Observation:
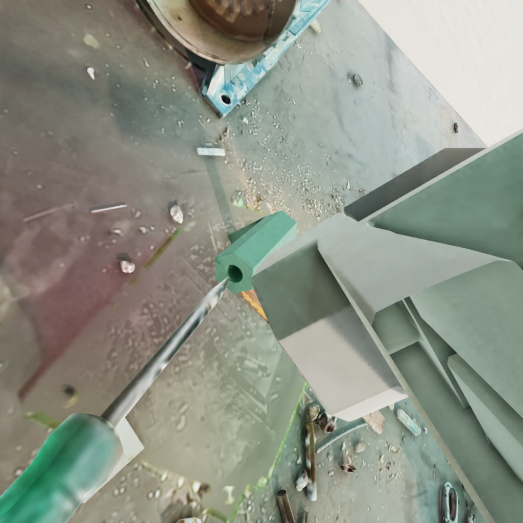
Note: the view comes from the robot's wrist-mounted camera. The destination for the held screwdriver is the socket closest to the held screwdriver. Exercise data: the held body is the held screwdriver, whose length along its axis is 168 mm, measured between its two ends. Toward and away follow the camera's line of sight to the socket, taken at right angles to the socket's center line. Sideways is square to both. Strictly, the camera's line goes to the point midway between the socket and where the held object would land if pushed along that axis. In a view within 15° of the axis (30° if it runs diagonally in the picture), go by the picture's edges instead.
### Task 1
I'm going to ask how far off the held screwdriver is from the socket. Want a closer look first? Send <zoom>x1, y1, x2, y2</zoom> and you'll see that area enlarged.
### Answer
<zoom>180, 240, 280, 340</zoom>
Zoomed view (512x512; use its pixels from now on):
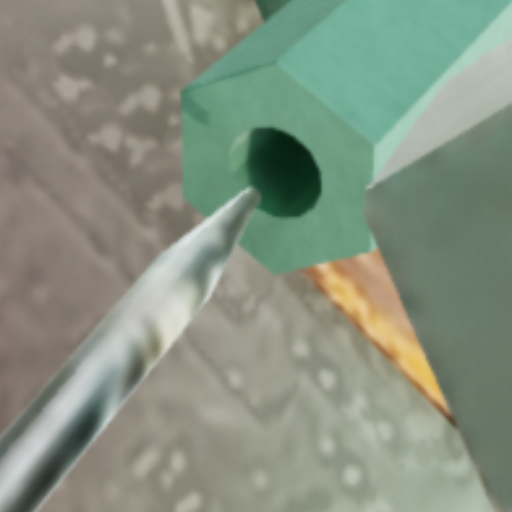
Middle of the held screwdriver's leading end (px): [252, 194]
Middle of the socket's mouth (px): [275, 173]
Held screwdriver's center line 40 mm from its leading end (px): [21, 470]
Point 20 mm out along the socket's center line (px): [160, 284]
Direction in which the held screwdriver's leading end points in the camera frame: [0.33, -0.45, 0.83]
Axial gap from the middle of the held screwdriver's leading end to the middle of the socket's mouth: 4 mm
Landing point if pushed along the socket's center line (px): [273, 174]
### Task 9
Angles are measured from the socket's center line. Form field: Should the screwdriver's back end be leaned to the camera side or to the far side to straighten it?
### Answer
The back end should be leaned 3° to the far side.
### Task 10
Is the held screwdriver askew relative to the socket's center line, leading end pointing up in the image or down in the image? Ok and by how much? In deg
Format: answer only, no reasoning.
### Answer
Up, 4°
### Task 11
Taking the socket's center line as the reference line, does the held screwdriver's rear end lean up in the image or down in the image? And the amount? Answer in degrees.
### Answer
Down, 4°
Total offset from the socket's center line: 0 mm
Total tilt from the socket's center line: 5°
